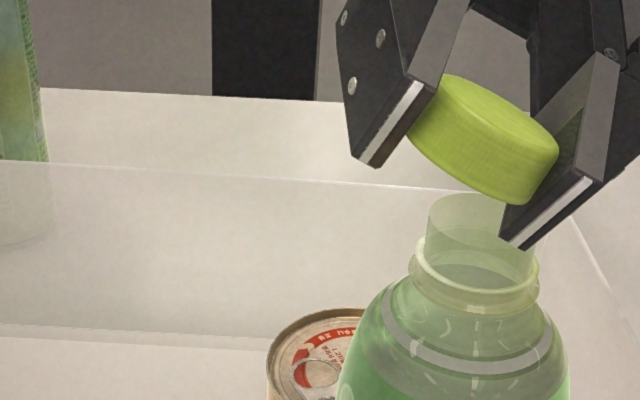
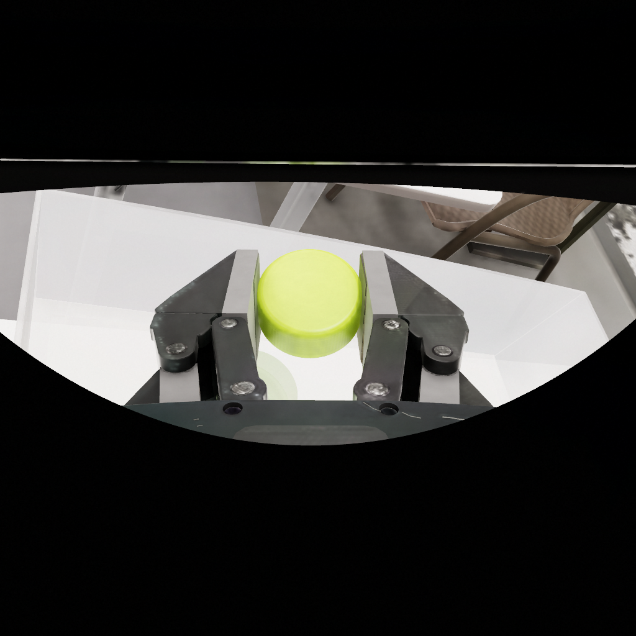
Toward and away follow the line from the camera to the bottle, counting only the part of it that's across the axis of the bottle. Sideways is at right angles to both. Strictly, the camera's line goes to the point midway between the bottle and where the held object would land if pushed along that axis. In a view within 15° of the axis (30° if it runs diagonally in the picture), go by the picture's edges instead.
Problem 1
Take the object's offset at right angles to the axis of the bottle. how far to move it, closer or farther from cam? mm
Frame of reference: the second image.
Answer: closer, 16.4 mm

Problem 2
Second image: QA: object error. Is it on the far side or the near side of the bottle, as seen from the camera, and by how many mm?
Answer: Far side, 16.4 mm

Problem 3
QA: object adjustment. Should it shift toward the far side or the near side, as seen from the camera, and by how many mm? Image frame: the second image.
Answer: Near side, 16.4 mm

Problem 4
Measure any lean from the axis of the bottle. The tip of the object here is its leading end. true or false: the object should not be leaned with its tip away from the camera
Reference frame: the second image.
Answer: true

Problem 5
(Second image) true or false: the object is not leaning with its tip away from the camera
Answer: false

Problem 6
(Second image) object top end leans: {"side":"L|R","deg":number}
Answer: {"side":"L","deg":17}
